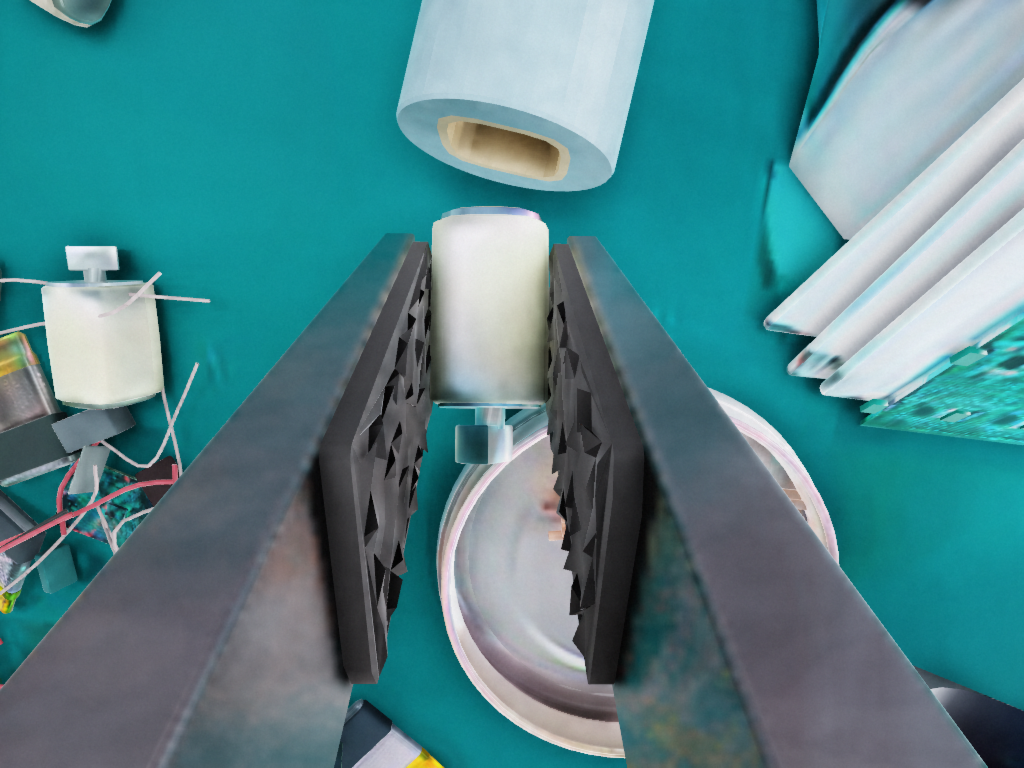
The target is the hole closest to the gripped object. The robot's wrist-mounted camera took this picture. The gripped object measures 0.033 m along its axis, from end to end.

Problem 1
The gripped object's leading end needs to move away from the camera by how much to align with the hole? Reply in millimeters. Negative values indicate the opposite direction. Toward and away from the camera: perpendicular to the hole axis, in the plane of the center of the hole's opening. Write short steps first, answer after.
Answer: Leading end at [491, 220], hole at [504, 151]
Gap along the axis ≈ 12.1 mm
Pushed straight in, it lands at [511, 133]
Its miss has a component of 18.8 px closer to the camera
Scale that way ≈ 2.47 px/mm
Offset = 18.8 / 2.47 = 7.6 mm
=> 7.6
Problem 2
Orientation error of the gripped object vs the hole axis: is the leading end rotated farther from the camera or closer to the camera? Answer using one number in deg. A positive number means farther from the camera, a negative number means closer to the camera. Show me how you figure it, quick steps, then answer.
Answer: If it were straight, the gripped object would be seen about 77° from end-on
It's seen about 72° from end-on
Its rear end leans 77 - 72 = 5° closer to the camera, so its leading end points farther from the camera
=> 5
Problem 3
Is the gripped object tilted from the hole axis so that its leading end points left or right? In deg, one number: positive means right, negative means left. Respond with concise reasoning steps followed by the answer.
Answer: Leading end at [491, 220]
30 mm back along its center line: [489, 441]
If it were straight, that would be at [441, 434]
The difference has a component of 47.6 px right
At about 7.4 px/mm, that's 47.6 / 7.4 = 6.4 mm
Its rear end leans asin(6.4 / 30) = 12° that way, so its leading end points left
=> -12
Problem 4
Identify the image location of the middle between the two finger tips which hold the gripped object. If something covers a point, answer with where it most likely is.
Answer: [490, 318]
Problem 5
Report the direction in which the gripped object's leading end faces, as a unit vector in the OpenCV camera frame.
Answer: [0.01, -1.00, 0.06]
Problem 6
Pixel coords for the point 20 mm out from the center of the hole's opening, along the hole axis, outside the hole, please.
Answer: [474, 283]
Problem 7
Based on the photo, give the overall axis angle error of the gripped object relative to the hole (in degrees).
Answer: 14°
